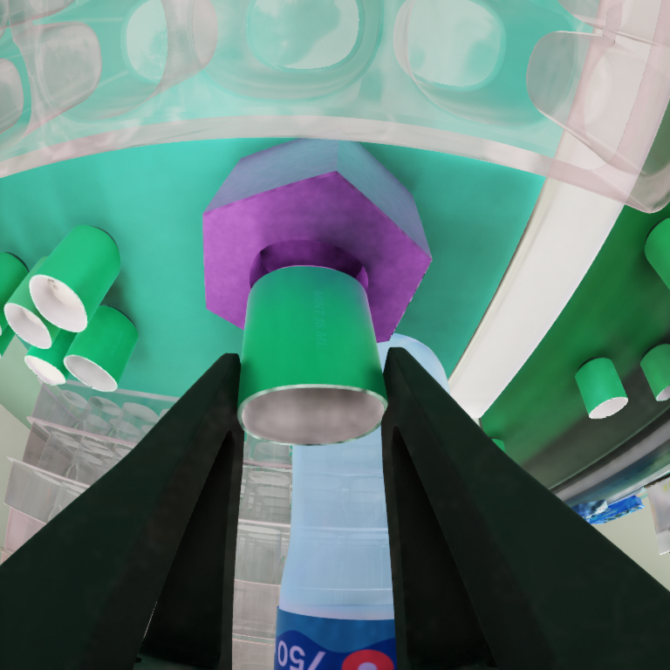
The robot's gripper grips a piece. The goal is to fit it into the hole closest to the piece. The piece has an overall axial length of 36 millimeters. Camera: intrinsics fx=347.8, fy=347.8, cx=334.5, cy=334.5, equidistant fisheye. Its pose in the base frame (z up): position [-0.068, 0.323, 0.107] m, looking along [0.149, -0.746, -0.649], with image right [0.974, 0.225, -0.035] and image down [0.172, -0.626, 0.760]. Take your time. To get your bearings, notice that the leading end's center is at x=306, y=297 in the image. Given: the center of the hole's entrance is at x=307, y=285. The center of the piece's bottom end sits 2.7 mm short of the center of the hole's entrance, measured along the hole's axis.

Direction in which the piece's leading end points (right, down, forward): [-0.08, -0.77, 0.63]
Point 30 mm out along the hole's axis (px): x=295, y=381
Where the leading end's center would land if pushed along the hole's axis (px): x=307, y=290
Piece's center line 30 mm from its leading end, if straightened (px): x=294, y=396
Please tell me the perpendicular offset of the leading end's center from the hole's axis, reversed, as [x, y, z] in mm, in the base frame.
[-0.3, 1.6, 0.0]
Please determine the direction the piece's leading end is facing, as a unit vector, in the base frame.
[-0.12, -0.01, -0.99]
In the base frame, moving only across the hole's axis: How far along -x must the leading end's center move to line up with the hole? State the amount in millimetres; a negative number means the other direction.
0
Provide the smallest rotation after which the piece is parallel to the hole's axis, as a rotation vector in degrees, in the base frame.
[0, -7, 0]
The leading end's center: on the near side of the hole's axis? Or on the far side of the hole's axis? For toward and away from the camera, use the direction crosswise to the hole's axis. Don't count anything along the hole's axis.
Far side
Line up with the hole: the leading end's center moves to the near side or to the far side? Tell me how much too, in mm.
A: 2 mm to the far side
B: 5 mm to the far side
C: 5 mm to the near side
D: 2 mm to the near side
D
